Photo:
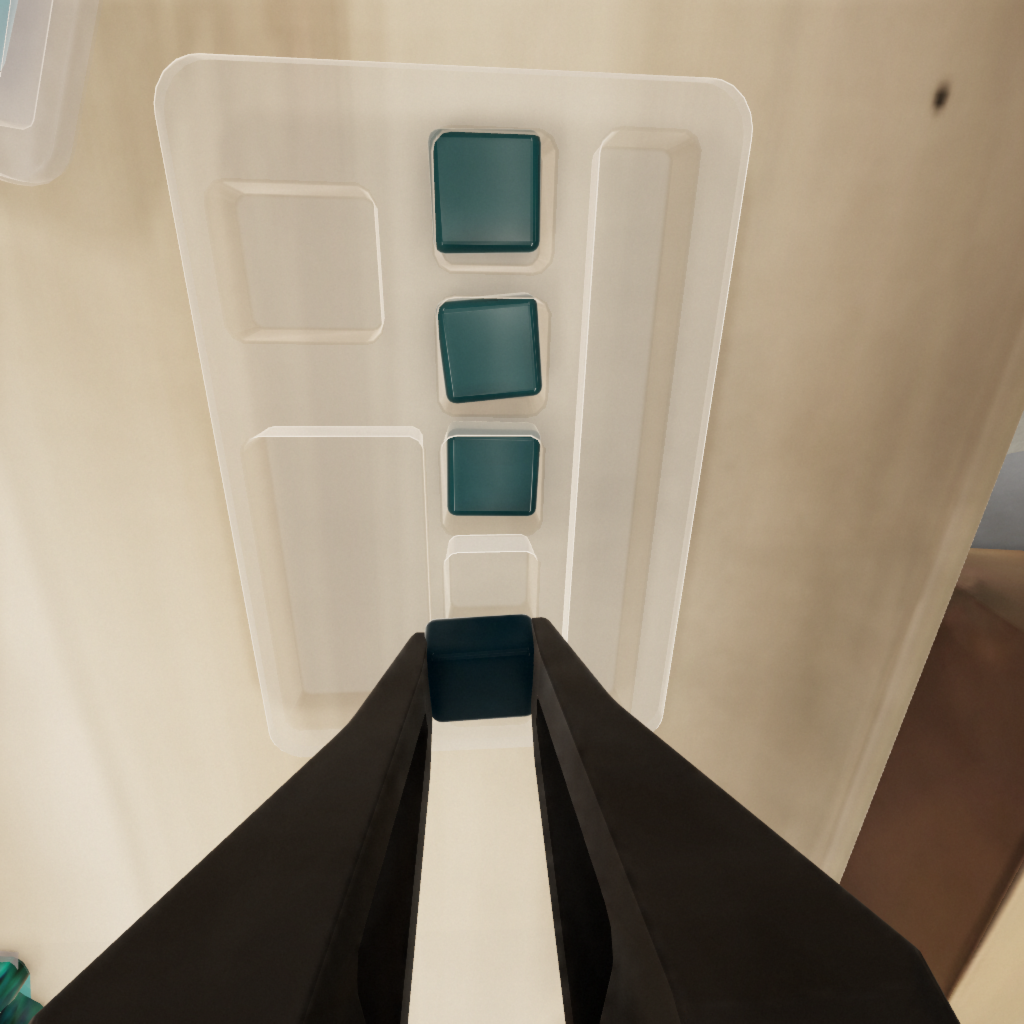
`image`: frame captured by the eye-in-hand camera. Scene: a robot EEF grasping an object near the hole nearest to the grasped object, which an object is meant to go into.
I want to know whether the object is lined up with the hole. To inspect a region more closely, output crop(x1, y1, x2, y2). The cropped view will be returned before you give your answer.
crop(330, 540, 580, 790)
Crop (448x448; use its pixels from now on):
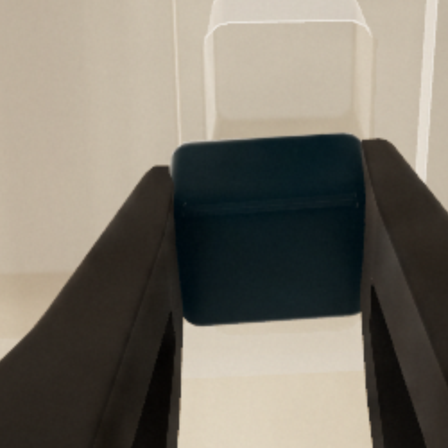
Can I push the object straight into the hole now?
Not yet. Swing the object's rear end 11° toward the viewer, pivoting on its leading end. Twist it 3° clockwise, as seen from its rear end. Shift the object 3 mm to the right and 3 mm away from the viewer. Then slide it straight in.
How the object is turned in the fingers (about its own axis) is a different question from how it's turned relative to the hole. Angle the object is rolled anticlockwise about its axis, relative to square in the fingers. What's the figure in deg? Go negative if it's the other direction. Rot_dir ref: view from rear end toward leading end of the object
1
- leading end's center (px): (270, 195)
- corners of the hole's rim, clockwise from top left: (202, 24), (376, 21), (369, 172), (206, 176)
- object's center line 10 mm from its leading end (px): (273, 269)
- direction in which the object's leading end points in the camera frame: [-0.08, -0.57, 0.82]
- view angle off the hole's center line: 32°
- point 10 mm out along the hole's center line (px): (293, 143)
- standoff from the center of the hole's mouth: 24 mm
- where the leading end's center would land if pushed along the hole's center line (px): (264, 84)
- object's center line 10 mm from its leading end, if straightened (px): (273, 254)
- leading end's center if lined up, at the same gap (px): (299, 213)
